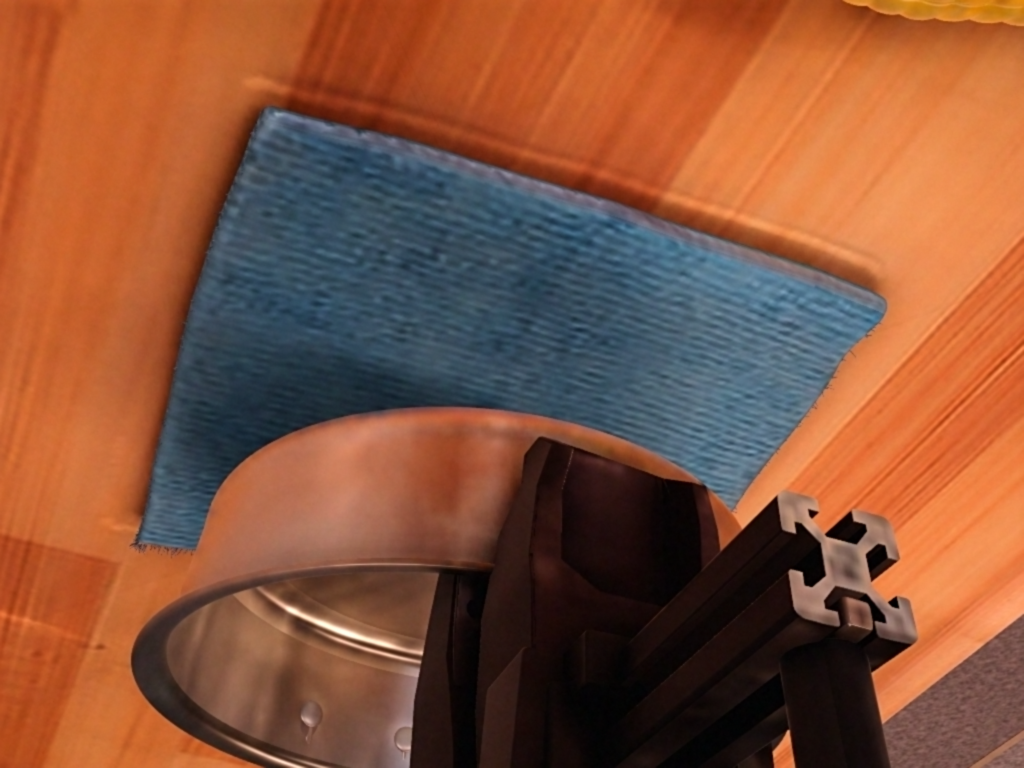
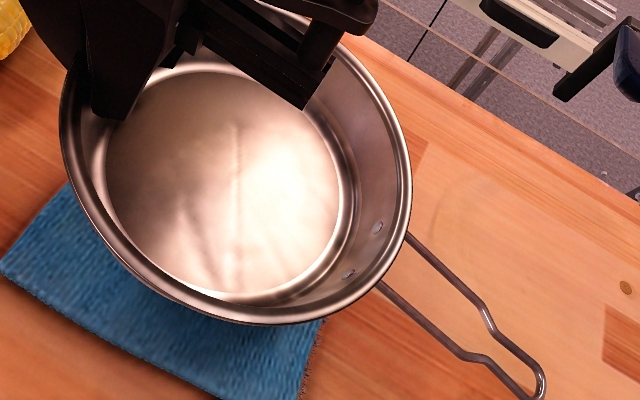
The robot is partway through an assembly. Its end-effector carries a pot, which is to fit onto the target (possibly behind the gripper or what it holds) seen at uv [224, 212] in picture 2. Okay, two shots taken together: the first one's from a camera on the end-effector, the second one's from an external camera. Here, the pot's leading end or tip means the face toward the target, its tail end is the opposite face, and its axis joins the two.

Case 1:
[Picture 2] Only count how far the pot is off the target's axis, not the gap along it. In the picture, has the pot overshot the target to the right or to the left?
It has overshot to the right.
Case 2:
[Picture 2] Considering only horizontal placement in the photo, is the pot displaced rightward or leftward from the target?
It's displaced rightward.
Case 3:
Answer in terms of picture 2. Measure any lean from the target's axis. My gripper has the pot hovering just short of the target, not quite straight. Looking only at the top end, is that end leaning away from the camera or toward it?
Toward the camera.
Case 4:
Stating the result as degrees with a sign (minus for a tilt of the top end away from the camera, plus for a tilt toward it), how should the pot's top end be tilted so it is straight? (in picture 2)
-5°
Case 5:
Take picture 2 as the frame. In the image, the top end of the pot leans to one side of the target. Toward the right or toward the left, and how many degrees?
Toward the right, 12°
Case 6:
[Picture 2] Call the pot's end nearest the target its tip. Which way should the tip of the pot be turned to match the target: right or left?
Right
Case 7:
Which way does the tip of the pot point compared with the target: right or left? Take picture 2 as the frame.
Left
